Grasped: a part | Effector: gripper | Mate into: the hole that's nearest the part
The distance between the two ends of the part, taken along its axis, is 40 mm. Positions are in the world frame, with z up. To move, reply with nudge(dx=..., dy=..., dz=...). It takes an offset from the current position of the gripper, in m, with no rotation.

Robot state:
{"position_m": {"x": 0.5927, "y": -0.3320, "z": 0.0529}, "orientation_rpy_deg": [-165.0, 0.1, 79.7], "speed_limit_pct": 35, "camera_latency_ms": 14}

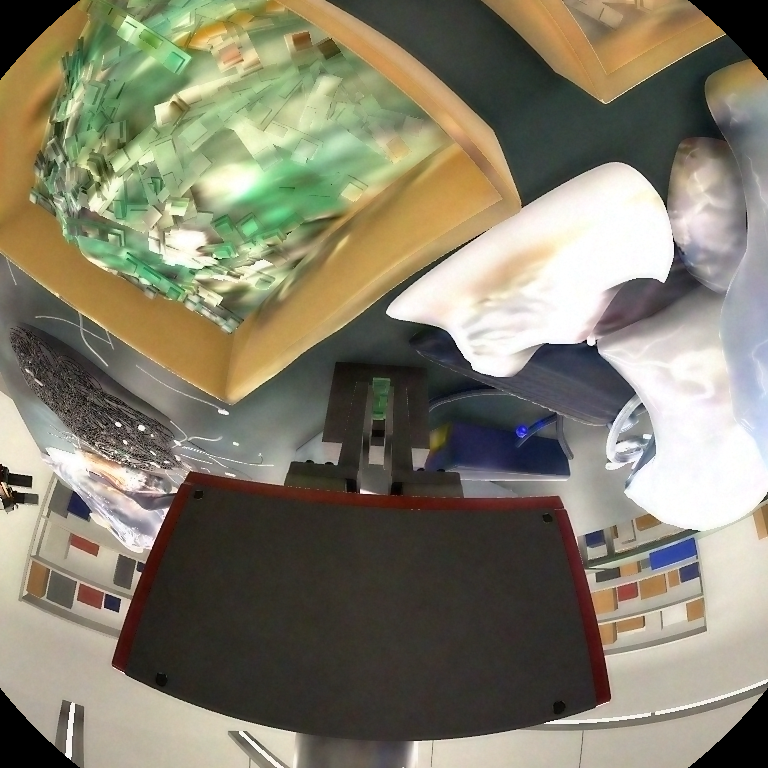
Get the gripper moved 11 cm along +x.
nudge(dx=0.1100, dy=0.0000, dz=0.0000)
